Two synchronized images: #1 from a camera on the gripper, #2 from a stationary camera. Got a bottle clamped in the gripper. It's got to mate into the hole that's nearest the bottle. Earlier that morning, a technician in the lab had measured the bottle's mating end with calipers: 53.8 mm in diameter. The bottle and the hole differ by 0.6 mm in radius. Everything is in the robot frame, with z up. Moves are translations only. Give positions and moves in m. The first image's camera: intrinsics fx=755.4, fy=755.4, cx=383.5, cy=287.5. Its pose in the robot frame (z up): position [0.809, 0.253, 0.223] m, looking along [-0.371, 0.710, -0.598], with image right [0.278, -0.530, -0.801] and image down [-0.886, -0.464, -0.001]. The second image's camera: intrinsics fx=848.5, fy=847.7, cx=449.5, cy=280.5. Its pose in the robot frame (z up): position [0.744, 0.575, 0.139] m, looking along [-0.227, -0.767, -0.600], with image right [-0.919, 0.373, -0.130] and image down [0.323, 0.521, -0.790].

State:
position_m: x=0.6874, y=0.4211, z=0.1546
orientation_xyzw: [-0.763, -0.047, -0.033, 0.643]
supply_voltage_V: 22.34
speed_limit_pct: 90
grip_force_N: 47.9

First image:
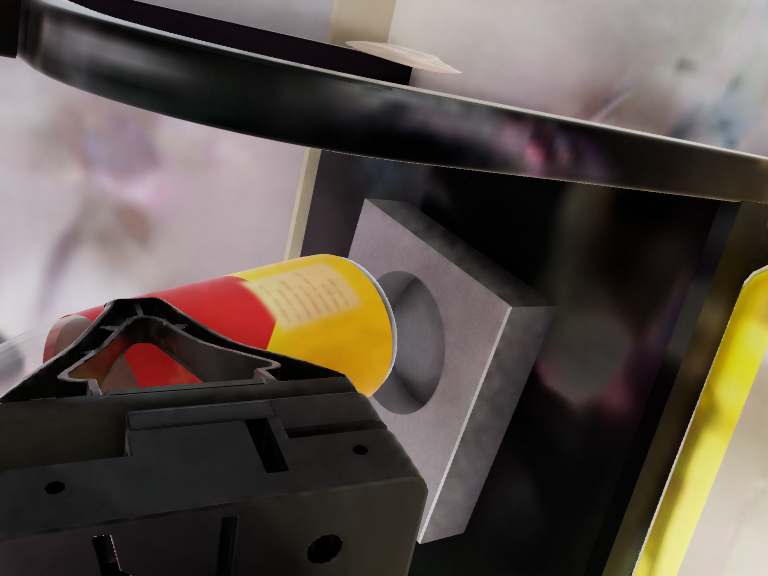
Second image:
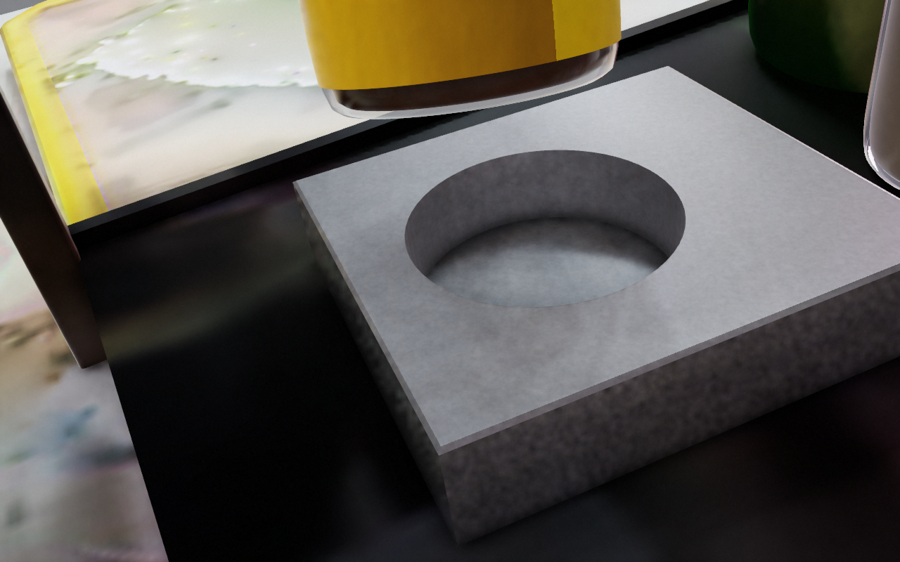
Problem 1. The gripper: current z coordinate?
0.1546
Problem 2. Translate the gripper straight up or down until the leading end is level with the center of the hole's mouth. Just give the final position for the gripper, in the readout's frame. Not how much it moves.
x=0.6874, y=0.4211, z=0.1252
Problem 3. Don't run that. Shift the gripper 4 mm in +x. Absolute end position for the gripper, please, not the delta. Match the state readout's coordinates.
x=0.6914, y=0.4211, z=0.1546
